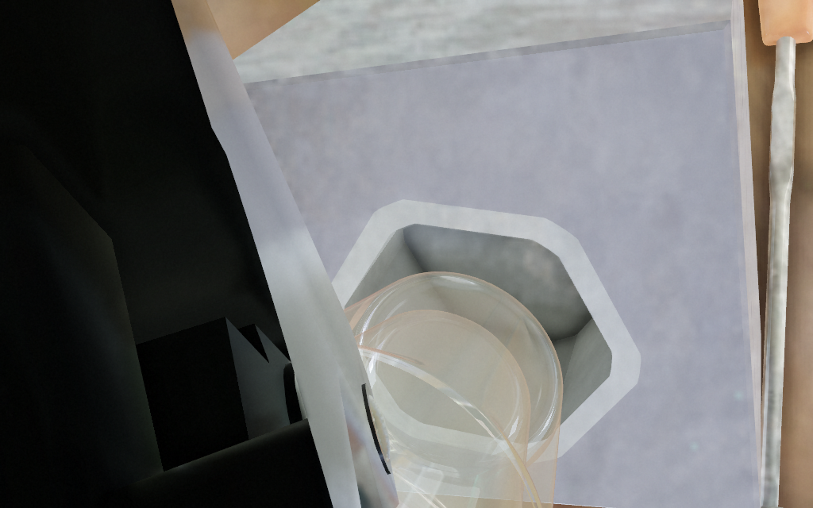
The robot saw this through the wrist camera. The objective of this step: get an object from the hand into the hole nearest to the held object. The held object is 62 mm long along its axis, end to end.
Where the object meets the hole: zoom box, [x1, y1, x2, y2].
[240, 68, 680, 508]
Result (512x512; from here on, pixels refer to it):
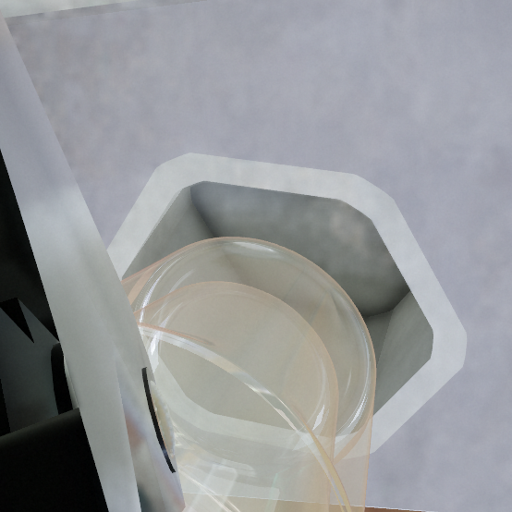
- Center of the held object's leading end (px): (251, 351)
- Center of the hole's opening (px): (270, 316)
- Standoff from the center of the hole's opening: 5 mm
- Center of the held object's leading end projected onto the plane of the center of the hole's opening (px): (261, 329)
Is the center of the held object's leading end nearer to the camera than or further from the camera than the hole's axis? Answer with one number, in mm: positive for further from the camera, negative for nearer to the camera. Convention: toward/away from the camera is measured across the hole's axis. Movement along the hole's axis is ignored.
+3
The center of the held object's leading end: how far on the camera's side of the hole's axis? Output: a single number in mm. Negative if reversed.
-3
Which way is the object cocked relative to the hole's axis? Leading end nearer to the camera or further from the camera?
Further
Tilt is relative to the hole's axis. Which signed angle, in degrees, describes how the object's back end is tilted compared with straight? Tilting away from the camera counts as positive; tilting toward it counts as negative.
-10°
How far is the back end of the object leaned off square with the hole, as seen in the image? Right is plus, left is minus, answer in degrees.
-5°
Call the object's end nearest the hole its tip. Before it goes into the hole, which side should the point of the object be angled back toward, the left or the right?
It should be angled back toward the left.
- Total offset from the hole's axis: 3 mm
